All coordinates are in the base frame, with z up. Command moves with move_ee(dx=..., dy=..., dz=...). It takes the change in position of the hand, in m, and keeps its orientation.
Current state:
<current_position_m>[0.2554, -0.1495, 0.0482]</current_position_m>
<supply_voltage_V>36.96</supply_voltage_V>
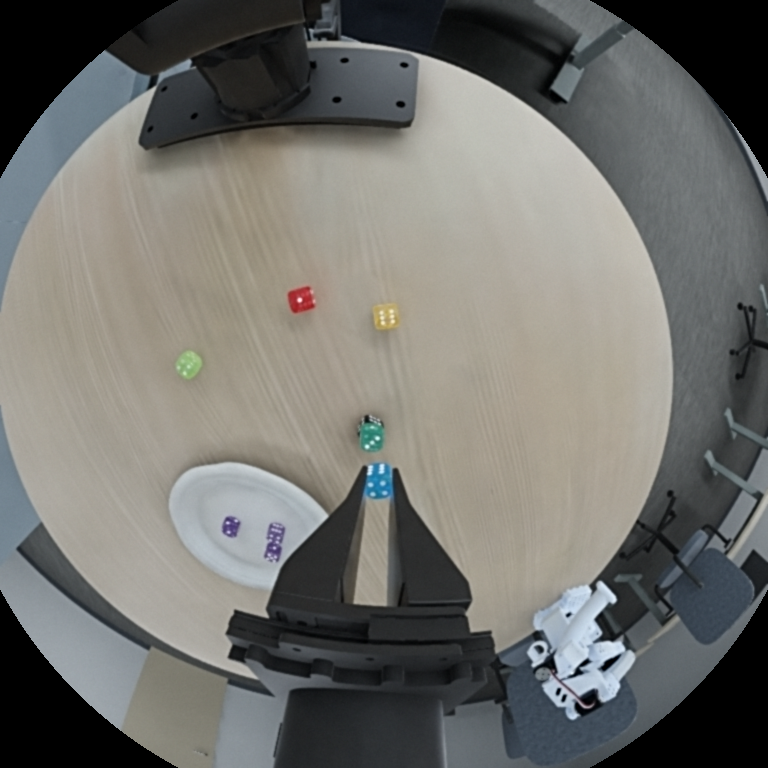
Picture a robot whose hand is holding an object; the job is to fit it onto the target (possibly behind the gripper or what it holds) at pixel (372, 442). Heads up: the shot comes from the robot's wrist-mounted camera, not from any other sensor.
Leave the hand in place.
move_ee(dx=0.0000, dy=0.0000, dz=0.0000)
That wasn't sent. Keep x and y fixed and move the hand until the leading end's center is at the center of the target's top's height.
move_ee(dx=0.0000, dy=0.0000, dz=-0.0300)
